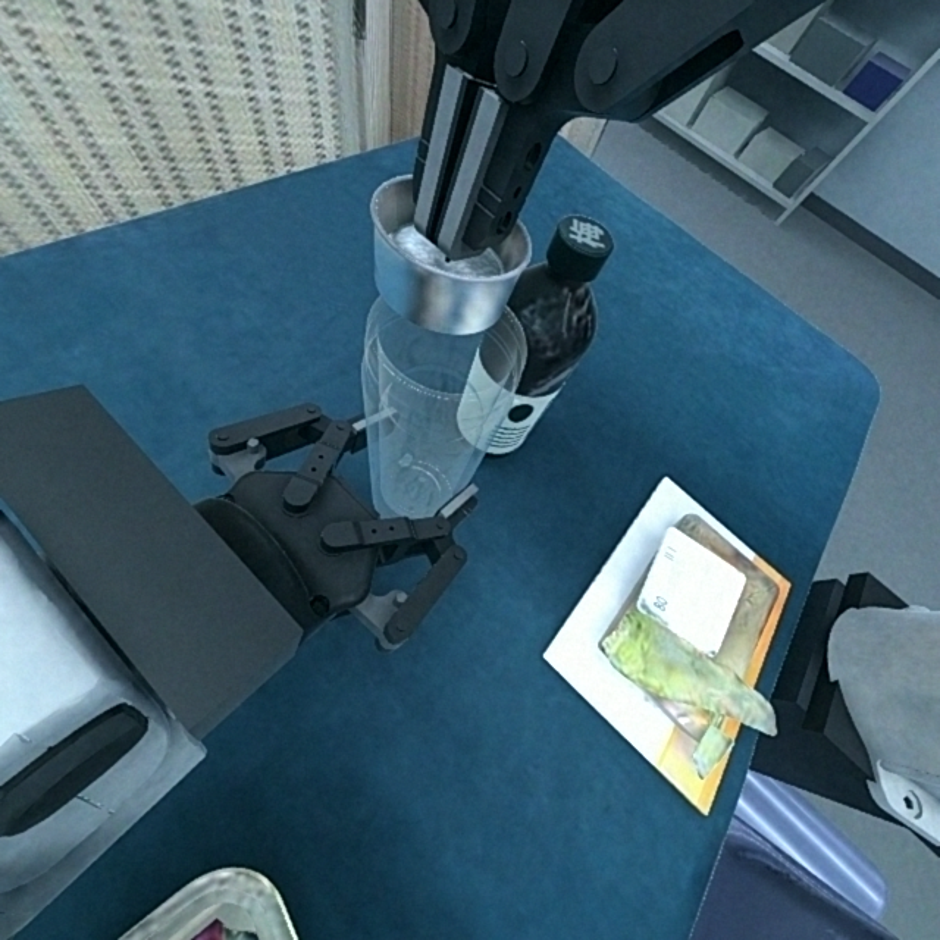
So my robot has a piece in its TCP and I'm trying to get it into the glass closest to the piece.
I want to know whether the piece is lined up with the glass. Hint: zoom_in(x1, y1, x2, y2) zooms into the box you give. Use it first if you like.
zoom_in(290, 170, 570, 450)
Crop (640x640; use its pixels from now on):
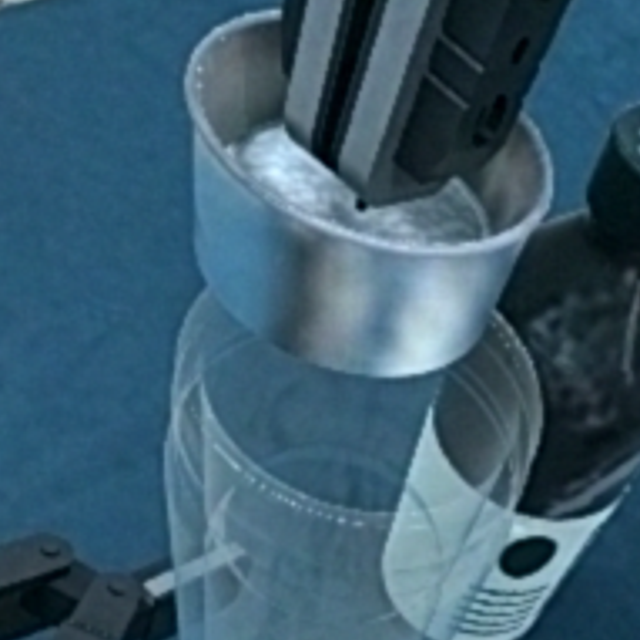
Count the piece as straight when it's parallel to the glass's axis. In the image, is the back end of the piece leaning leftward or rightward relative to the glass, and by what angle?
Rightward, 3°
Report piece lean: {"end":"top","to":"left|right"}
{"end":"top","to":"right"}
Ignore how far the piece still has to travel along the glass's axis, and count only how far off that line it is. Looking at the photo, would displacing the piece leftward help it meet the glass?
No
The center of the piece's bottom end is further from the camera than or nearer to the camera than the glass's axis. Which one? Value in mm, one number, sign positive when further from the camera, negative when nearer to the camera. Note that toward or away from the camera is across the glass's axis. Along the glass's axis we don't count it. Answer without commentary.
10.0
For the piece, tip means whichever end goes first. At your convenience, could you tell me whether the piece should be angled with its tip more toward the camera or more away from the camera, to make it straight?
Away
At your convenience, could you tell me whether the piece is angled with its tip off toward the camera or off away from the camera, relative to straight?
Toward
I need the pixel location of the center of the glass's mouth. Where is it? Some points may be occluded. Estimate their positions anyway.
(368, 373)
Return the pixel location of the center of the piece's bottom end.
(348, 264)
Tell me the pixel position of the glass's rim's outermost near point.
(344, 506)
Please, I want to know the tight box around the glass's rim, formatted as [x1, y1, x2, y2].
[199, 255, 522, 510]
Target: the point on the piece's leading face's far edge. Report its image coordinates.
(366, 176)
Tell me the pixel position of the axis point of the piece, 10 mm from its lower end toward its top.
(361, 204)
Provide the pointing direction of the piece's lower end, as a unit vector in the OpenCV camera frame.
[-0.26, 0.44, 0.86]
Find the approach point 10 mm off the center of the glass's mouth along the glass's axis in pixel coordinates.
(378, 325)
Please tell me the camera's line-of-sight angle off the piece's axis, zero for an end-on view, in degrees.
54°
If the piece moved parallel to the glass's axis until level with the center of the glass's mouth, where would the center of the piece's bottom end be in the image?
(339, 321)
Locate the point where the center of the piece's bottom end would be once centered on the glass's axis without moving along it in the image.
(379, 319)
